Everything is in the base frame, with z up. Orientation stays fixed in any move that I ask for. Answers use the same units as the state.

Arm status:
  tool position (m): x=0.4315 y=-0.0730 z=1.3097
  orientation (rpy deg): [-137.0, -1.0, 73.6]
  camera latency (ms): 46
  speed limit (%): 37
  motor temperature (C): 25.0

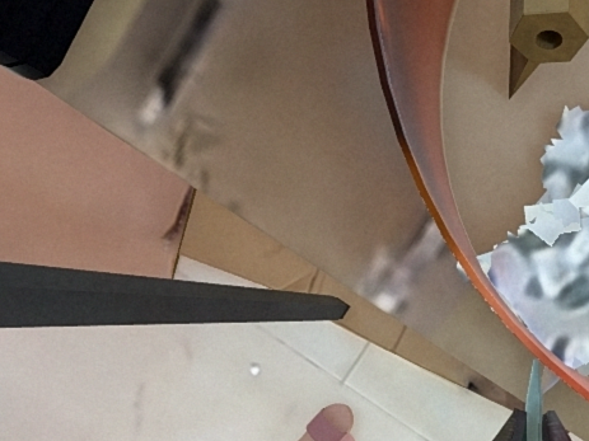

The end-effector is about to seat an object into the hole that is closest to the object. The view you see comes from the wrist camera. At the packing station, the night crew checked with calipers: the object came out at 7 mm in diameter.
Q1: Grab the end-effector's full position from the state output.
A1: x=0.4315 y=-0.0730 z=1.3097
